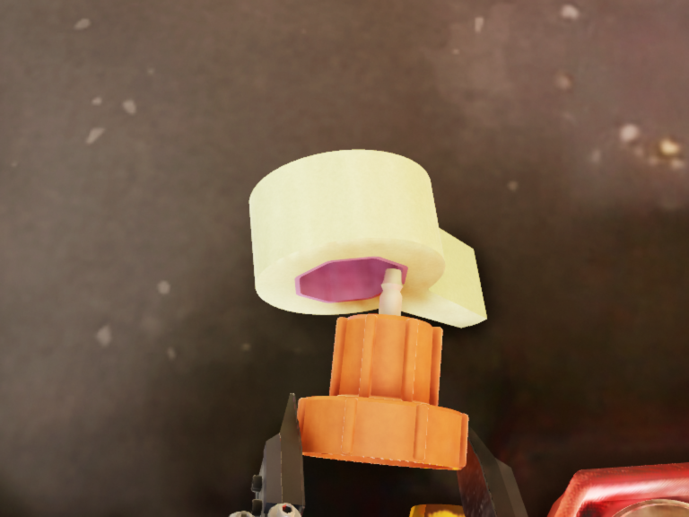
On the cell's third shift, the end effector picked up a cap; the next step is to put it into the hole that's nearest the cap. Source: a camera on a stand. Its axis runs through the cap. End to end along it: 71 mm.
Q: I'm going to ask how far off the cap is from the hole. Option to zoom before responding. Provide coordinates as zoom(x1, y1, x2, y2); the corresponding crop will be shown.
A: zoom(120, 87, 550, 517)
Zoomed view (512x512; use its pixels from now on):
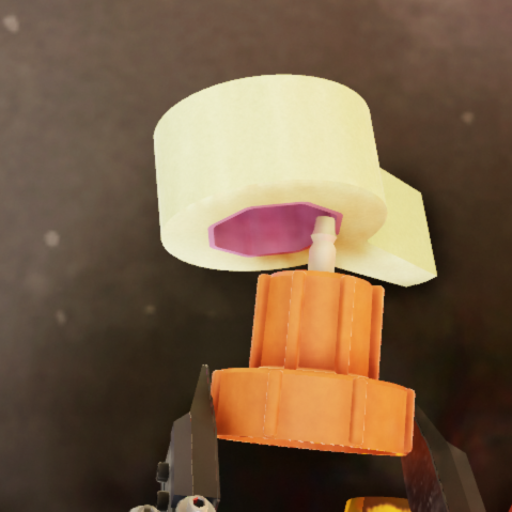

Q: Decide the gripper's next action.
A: Swing the cap's tail end 13 degrees right and 7 degrees to the near side, pivoting on its leading end. Move the cap 17 mm left and 12 mm to the far side. Then guide it straight in.
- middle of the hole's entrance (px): (275, 231)
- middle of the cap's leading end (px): (325, 218)
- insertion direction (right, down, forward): [-0.11, -0.91, 0.40]
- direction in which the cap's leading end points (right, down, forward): [0.10, -0.96, 0.27]
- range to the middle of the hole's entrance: 32.4 cm
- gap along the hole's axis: 3 mm
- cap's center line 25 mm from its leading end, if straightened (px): (336, 292)
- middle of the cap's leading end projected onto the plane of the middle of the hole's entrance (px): (324, 210)
